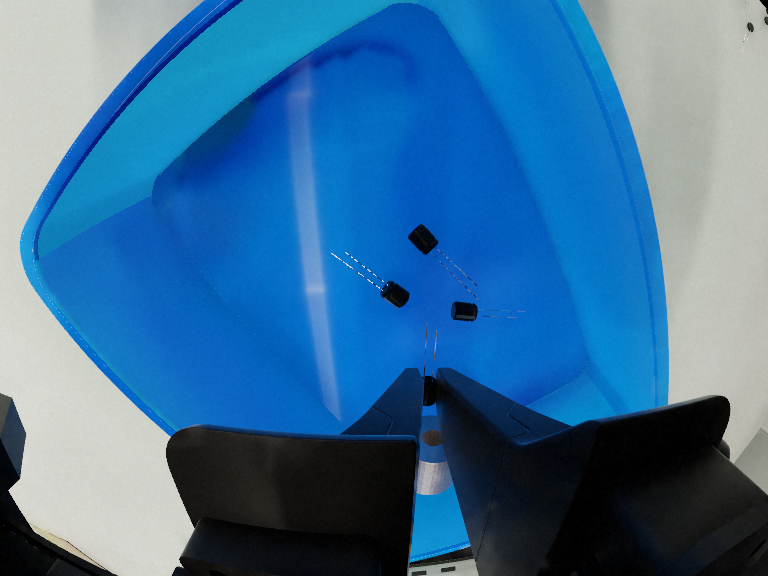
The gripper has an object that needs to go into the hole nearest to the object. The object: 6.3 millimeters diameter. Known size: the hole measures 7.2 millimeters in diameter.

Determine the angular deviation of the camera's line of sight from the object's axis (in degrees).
45°
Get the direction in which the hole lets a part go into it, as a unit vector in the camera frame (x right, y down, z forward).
[0.00, 0.89, 0.46]
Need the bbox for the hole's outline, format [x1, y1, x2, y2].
[422, 429, 443, 446]
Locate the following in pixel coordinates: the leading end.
(426, 400)
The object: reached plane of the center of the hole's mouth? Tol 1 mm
No
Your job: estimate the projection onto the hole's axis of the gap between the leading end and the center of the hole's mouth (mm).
16.0 mm
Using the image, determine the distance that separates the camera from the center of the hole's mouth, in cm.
12.4 cm
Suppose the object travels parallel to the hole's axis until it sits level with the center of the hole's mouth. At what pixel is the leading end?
(422, 432)
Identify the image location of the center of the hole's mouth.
(433, 437)
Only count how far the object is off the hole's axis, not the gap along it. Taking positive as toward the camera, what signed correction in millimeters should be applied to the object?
+1.8 mm
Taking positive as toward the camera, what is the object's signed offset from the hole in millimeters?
-1.8 mm
